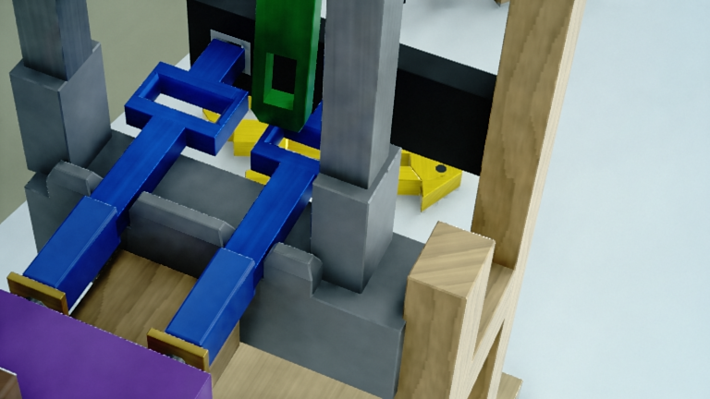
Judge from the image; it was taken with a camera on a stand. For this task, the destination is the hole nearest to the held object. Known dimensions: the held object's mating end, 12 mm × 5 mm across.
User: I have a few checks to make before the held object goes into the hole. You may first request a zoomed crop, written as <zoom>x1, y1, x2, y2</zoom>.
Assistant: <zoom>170, 0, 440, 270</zoom>
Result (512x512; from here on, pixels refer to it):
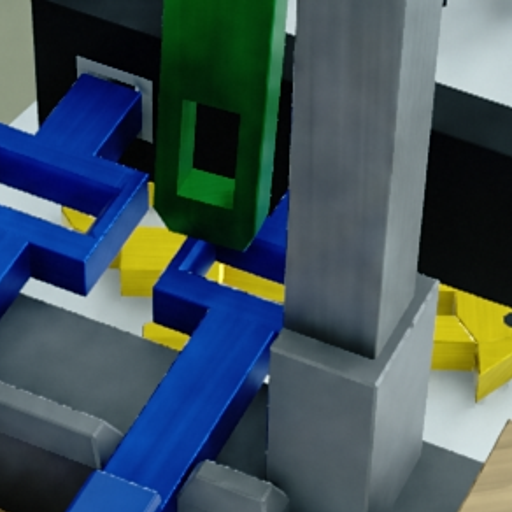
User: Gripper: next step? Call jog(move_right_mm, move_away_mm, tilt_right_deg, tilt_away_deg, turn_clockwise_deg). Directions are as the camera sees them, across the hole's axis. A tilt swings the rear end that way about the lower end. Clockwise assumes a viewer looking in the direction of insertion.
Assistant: jog(7.1, -3.5, -3, -5, 6)
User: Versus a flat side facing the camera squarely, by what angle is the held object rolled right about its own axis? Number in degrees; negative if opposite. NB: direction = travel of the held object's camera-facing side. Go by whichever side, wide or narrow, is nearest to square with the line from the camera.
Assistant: -16.9
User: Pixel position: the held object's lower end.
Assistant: (208, 237)
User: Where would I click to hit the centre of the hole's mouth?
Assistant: (272, 272)
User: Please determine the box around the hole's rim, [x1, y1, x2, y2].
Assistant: [185, 227, 358, 319]
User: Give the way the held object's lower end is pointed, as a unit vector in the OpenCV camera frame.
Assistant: [-0.09, 0.73, 0.68]
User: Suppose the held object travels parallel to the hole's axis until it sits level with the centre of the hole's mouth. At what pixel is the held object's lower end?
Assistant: (208, 248)
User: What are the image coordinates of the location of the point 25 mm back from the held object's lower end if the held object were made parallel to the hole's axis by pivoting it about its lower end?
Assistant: (210, 68)
